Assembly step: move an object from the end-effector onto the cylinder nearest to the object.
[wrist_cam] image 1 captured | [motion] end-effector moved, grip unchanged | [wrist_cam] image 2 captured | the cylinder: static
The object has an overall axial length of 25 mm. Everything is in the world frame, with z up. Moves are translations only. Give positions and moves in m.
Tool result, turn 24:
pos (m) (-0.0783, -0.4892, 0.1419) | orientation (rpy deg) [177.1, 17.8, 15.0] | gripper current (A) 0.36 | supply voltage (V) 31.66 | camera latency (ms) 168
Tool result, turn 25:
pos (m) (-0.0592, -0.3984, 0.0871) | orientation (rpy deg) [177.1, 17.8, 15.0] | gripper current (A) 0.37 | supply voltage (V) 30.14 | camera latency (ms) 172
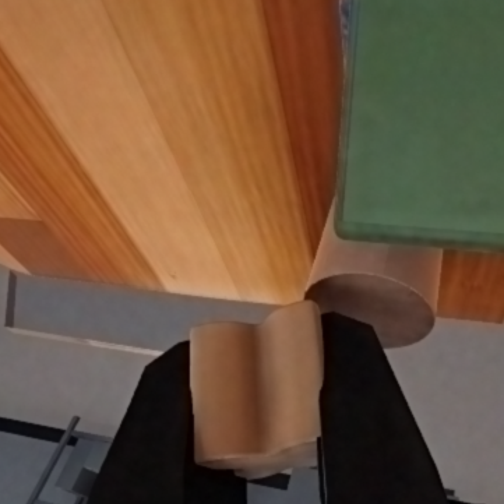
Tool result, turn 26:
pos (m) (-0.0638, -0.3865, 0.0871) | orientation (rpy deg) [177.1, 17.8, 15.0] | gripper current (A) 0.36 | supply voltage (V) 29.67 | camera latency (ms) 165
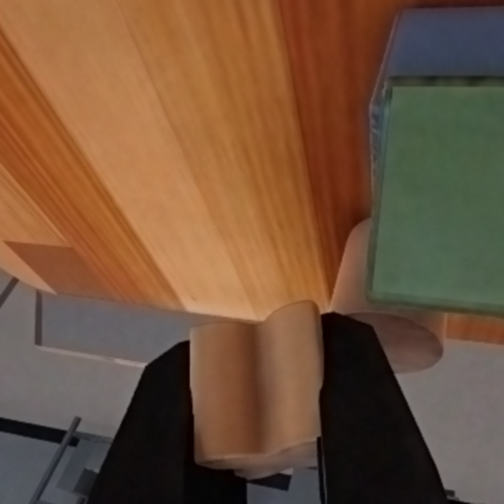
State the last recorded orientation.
[177.1, 17.8, 15.0]

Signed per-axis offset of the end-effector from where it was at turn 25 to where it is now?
(-0.0046, 0.0119, 0.0000)

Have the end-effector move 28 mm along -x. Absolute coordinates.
(-0.0918, -0.3865, 0.0871)
